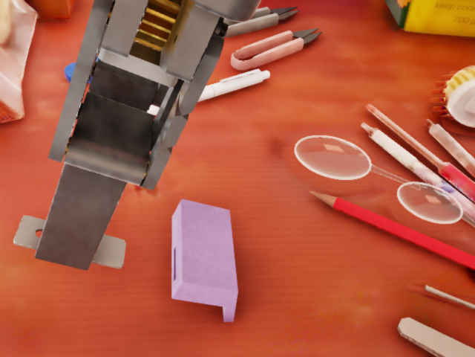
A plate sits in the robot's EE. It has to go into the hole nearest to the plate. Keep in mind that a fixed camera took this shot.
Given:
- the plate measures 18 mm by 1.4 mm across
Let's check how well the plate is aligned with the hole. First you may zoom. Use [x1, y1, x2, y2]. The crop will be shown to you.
[0, 137, 220, 357]
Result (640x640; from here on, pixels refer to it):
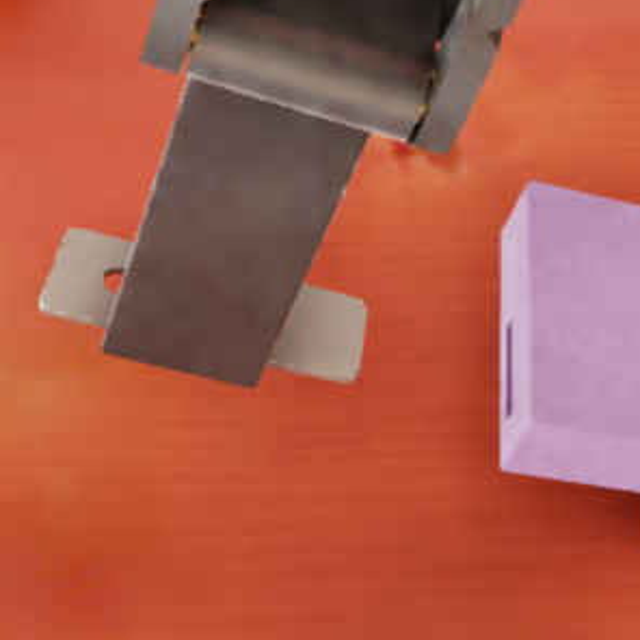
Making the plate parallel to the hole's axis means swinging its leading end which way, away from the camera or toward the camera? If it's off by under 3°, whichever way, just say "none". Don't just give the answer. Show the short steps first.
If it were straight, the plate would be seen about 80° from end-on
It's seen about 81° from end-on
Its rear end leans 81 - 80 = 1° away from the camera, so its leading end points toward the camera
=> none
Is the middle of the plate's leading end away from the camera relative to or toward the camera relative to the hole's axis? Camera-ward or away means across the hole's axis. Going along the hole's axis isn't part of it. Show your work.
Leading end at (363, 342), hole at (509, 368)
Gap along the axis ≈ 25.7 mm
Pushed straight in, it lands at (514, 369)
Its miss has a component of 5.4 px toward the camera
Scale that way ≈ 1.63 px/mm
Offset = 5.4 / 1.63 = 3.3 mm
=> Toward
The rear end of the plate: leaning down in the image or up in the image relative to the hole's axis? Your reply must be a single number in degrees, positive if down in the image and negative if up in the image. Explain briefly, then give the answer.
Leading end at (363, 342)
30 mm back along its center line: (173, 296)
If it were straight, that would be at (170, 307)
The difference has a component of 10.7 px up in the image
At about 6.6 px/mm, that's 10.7 / 6.6 = 1.6 mm
Its rear end leans asin(1.6 / 30) = 3° that way, so its leading end points down in the image
=> -3
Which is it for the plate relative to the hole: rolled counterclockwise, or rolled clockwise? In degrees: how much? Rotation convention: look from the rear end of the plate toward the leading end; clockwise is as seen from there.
6° counterclockwise
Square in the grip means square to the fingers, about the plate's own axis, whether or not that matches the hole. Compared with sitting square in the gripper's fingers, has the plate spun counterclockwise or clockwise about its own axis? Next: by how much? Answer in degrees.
2° counterclockwise
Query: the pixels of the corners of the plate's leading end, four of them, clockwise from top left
(369, 301), (358, 380), (356, 385), (366, 306)
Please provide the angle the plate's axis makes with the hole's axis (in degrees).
4
